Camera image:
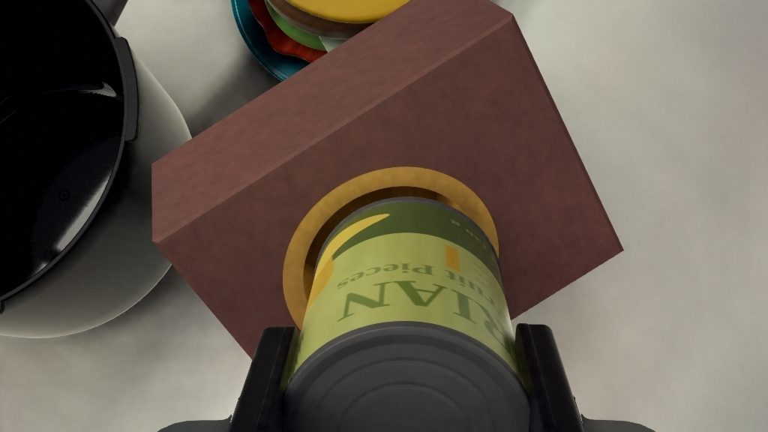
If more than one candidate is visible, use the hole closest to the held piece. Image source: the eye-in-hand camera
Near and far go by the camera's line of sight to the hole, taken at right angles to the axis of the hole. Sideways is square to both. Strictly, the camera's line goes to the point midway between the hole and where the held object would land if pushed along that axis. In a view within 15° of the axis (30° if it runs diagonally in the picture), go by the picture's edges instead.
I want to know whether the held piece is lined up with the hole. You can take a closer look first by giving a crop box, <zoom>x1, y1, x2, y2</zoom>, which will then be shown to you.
<zoom>230, 12, 650, 432</zoom>
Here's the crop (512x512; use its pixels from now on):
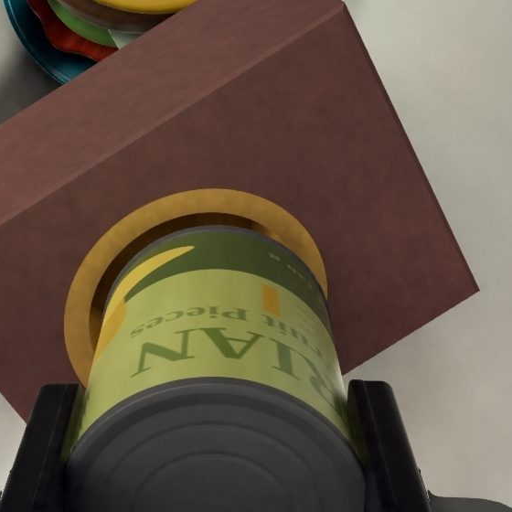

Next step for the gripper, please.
Swing the held piece's rear end 12 degrees to the right and 11 degrees further from the camera, pivoting on its leading end. Move the held piece 1 mm to the left and 2 mm further from the camera. Then guide it straight in.

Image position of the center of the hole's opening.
[199, 314]

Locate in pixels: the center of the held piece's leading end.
[216, 332]

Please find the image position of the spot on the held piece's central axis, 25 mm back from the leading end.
[215, 396]

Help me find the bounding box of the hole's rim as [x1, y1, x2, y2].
[89, 213, 304, 408]

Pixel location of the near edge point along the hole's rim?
[152, 227]

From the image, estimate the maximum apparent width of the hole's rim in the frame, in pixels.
222

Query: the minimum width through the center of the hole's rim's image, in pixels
187

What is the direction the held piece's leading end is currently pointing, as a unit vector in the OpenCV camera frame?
[0.03, -0.36, 0.93]

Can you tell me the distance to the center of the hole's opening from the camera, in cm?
21.0 cm

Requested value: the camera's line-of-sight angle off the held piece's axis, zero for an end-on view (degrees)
26

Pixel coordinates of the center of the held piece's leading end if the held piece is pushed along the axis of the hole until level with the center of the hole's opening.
[201, 304]

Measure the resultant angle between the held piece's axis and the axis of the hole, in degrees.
17
